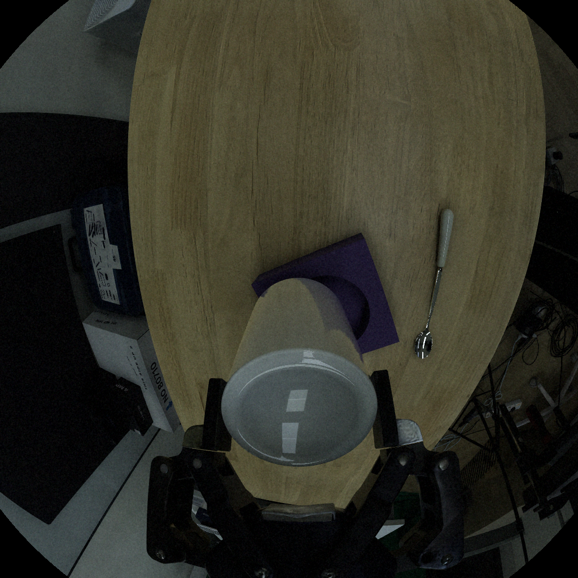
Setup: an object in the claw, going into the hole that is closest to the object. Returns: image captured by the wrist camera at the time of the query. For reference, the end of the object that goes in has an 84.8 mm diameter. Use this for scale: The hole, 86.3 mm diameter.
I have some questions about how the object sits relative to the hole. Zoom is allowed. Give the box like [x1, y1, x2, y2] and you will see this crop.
[190, 170, 550, 530]
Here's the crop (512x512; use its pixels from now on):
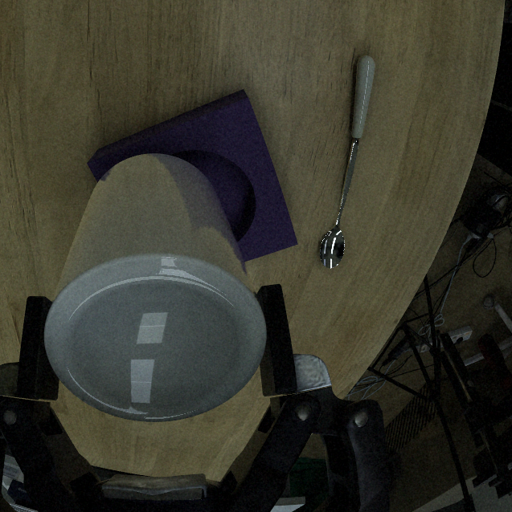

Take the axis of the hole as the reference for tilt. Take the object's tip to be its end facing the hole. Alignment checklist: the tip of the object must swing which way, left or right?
right

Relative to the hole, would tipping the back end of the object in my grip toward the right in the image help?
No

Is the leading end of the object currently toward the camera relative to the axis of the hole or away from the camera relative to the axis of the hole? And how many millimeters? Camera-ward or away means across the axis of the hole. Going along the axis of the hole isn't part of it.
toward, 4.2 mm

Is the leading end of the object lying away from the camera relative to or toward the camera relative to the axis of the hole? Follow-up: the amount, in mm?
toward, 4.2 mm

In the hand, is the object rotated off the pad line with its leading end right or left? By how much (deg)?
left, 3°

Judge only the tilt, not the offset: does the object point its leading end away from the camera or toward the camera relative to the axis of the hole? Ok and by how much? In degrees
away, 14°
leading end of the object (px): [154, 220]
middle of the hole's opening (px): [195, 207]
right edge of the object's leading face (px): [220, 227]
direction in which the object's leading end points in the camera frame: [0.03, -0.19, 0.98]
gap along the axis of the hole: 31.5 mm
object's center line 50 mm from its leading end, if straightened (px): [140, 270]
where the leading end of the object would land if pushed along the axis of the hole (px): [160, 196]
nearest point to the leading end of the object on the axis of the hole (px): [193, 232]
